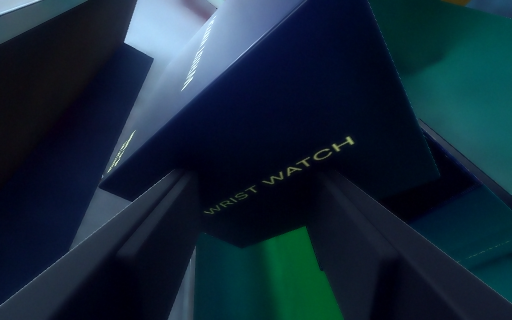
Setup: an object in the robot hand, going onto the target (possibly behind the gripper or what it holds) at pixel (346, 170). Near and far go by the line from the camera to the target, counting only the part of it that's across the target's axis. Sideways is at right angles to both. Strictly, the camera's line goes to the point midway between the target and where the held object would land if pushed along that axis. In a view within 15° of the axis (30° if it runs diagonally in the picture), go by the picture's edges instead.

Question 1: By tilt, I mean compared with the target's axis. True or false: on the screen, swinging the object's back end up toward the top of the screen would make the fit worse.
True
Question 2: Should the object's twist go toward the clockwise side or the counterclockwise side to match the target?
counterclockwise
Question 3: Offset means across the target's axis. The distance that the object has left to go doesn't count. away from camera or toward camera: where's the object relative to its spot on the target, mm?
away from camera, 5.7 mm
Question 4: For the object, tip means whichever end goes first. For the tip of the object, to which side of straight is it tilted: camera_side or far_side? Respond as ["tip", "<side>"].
["tip", "far_side"]
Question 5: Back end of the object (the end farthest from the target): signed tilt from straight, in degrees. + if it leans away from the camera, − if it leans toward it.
-3.1°
